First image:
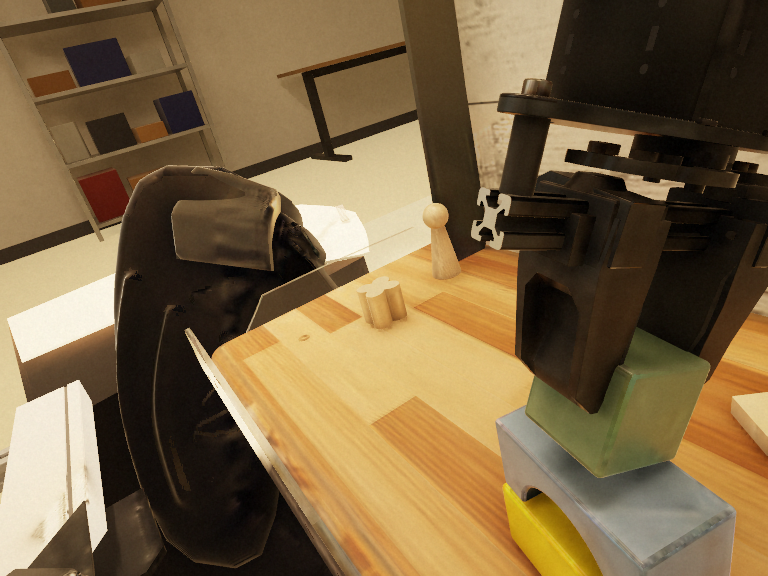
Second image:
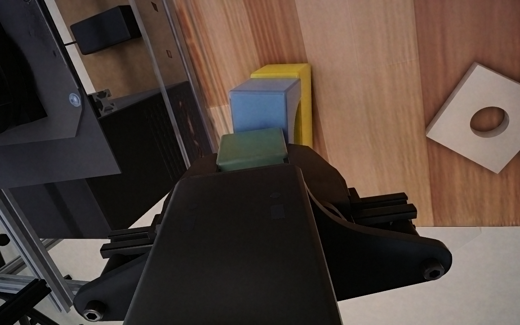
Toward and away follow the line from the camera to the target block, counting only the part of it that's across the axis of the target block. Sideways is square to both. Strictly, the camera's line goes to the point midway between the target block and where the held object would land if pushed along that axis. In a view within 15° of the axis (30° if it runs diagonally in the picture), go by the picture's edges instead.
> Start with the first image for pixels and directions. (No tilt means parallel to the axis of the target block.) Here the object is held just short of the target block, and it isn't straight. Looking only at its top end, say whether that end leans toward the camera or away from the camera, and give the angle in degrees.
Away from the camera, 13°

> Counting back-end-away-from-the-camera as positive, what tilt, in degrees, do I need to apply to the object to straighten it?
-13 degrees

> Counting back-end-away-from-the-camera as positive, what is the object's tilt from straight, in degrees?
13 degrees

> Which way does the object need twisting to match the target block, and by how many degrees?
Clockwise, 3°

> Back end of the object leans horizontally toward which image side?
Right

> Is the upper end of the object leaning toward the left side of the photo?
No

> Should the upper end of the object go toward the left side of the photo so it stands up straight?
Yes
